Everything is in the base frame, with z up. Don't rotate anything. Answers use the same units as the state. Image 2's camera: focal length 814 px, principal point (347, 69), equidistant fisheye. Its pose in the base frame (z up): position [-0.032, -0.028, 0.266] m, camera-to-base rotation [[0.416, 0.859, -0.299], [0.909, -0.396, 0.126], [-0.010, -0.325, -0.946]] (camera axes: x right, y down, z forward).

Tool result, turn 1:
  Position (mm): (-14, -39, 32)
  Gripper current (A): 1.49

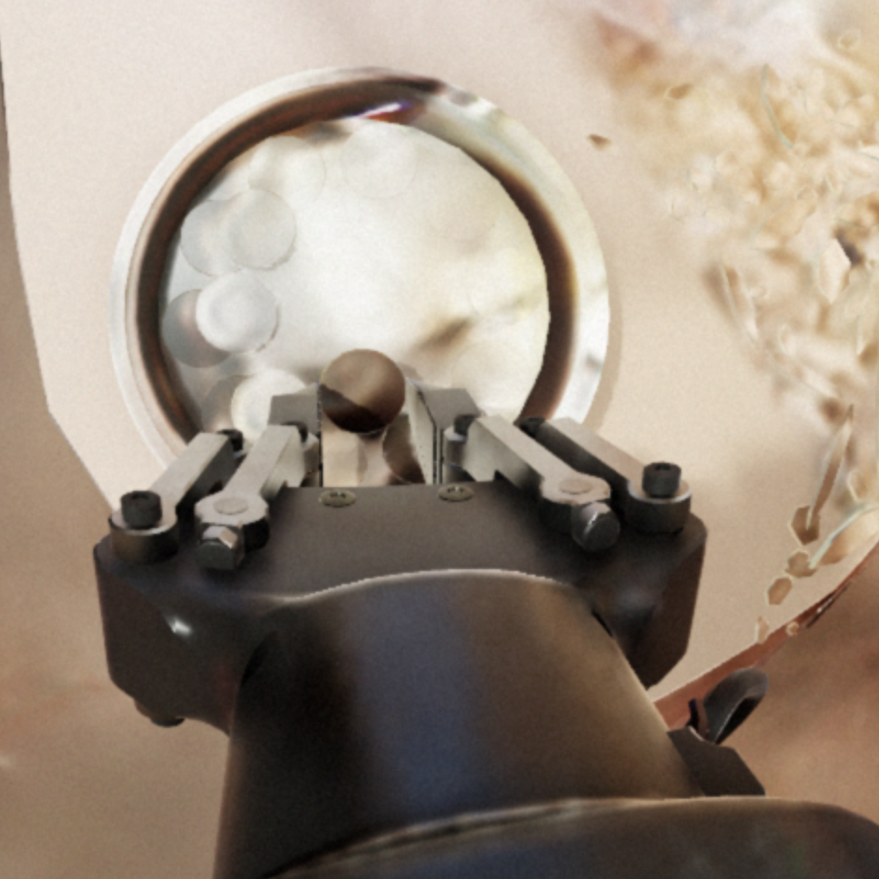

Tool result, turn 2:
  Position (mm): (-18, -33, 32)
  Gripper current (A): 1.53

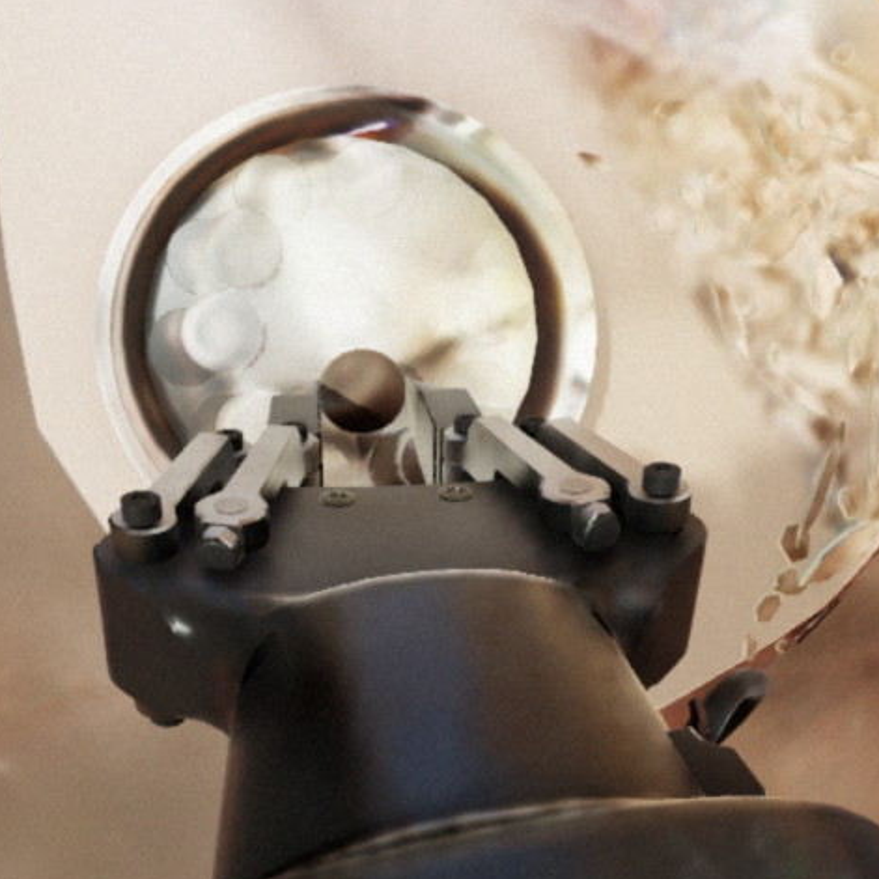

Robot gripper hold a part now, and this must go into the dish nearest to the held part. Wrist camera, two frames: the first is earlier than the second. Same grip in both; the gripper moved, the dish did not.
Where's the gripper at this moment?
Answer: (-18, -33, 32)

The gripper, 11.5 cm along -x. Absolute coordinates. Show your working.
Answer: Now at (-18, -33, 32)
Move by (-115, 0, 0)
x: -18 - 115 = -133
y: -33 + 0 = -33
z: 32 + 0 = 32
=> (-133, -33, 32)

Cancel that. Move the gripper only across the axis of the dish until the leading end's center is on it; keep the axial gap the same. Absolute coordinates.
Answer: (-36, -30, 32)

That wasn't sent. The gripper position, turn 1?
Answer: (-14, -39, 32)
